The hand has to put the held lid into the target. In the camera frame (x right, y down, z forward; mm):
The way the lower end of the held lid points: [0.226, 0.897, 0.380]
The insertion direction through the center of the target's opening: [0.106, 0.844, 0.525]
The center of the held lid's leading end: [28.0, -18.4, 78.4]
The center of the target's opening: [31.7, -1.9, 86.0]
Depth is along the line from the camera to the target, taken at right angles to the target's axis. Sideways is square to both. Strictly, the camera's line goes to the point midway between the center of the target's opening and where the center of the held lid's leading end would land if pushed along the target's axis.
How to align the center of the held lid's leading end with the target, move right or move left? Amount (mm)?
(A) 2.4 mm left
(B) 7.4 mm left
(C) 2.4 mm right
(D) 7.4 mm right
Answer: C
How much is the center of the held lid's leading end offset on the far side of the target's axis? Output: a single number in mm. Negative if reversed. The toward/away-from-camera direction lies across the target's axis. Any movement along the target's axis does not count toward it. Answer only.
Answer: +1.5
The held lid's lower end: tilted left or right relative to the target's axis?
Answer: right
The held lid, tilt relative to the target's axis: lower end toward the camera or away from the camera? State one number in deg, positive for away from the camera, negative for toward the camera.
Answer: -6
